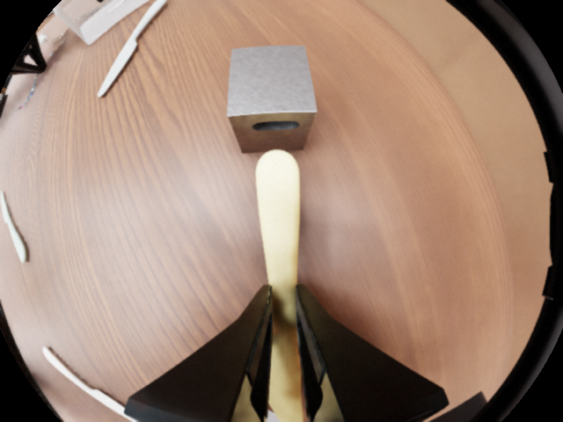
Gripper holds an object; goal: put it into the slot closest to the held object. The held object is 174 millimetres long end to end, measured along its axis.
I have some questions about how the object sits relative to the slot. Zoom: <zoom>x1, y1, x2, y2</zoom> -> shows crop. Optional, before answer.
<zoom>190, 70, 400, 280</zoom>
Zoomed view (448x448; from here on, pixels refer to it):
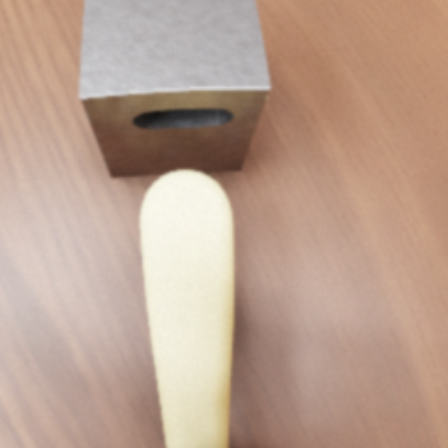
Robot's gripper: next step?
Tilt the object's rear end 4° away from the camera, pivoting on its leading end. Shift the object 0.7 mm right and 12.9 mm towards the camera. Then slide it straight in.
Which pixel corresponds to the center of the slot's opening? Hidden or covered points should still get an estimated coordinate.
(183, 118)
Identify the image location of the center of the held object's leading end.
(183, 171)
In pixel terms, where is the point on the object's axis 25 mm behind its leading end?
(189, 268)
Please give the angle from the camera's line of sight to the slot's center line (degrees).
61
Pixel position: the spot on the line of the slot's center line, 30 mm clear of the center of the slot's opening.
(191, 244)
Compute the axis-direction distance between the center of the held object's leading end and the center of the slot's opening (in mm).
8.2
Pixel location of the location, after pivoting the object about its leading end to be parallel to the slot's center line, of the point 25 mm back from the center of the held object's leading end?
(190, 269)
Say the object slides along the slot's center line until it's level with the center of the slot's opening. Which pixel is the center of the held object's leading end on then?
(181, 142)
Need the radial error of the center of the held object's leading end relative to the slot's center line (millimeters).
12.9
